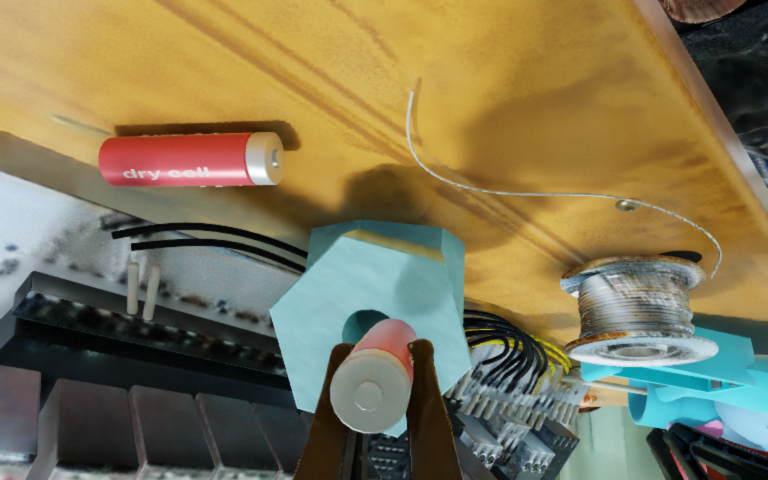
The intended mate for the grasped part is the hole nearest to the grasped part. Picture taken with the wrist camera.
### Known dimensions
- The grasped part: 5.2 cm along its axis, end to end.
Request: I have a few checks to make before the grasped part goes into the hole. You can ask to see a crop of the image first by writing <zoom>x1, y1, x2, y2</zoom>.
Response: <zoom>260, 250, 470, 460</zoom>
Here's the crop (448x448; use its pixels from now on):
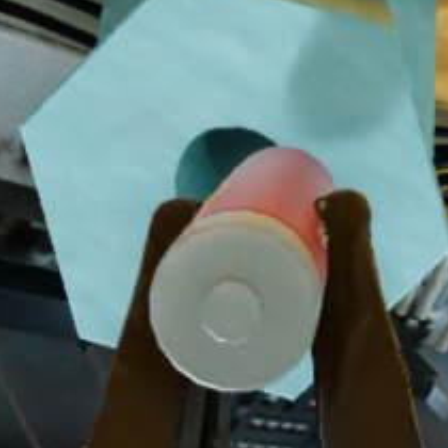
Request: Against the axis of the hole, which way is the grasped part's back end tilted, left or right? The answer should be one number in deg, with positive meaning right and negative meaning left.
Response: -1
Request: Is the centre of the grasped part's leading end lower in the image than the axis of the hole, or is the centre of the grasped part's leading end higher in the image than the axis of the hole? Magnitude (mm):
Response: lower, 0.5 mm
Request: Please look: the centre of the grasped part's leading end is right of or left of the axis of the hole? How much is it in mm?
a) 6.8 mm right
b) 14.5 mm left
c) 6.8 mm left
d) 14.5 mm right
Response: a
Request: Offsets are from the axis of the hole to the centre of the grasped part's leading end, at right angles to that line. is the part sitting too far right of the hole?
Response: yes
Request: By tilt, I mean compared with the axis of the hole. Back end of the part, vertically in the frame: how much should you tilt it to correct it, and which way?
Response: 5°, down
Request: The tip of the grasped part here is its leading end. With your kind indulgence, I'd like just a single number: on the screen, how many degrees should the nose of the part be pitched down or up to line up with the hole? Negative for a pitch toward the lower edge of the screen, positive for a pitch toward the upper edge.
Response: +5°
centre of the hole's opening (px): [234, 186]
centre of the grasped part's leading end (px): [282, 201]
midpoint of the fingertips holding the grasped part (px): [265, 210]
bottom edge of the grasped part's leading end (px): [282, 257]
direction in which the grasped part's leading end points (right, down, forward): [0.10, 0.02, 0.99]
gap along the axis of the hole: 5.5 mm
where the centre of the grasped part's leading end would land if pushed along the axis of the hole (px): [285, 190]
